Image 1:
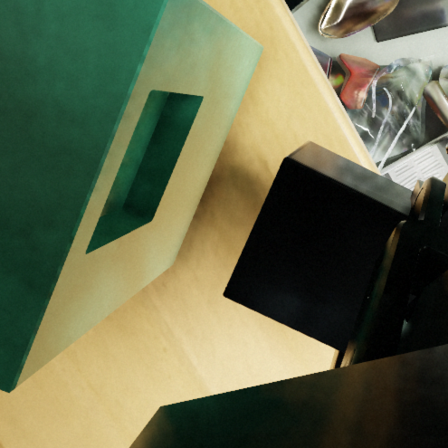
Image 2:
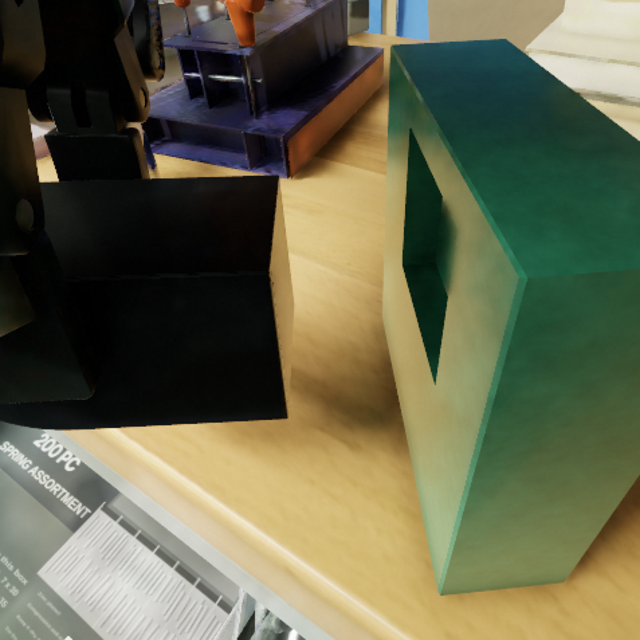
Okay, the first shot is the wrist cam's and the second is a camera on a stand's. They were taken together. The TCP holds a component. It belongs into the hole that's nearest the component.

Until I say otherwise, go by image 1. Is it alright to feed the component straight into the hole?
No. Twist the component 4.0° clockwise, as seen from its rear end. Move the component 0.0019 m down in the image and 0.0093 m towards the camera. Then push it straight in.

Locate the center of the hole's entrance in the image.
(151,165)

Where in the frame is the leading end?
(267,209)

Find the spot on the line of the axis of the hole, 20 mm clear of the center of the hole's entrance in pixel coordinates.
(216,194)

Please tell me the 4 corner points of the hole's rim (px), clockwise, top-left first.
(150,88), (204,96), (152,221), (84,255)

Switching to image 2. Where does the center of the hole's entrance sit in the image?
(422,252)

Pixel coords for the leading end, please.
(285,291)

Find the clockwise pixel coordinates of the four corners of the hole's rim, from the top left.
(409,125), (458,228), (435,386), (401,265)

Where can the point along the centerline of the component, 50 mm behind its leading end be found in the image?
(85,303)

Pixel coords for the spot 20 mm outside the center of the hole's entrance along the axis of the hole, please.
(340,258)

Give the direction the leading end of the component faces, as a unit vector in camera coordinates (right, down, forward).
[1.00, -0.06, 0.03]

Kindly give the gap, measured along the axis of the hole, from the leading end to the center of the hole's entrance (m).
0.0344 m

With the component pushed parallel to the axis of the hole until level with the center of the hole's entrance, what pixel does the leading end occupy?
(419,281)

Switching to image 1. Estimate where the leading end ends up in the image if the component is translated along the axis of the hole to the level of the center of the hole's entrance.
(163,163)

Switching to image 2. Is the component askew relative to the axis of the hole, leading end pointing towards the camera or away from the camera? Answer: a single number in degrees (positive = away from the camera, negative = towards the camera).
-1.0

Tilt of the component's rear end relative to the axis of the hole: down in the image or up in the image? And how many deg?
Up, 1.0°
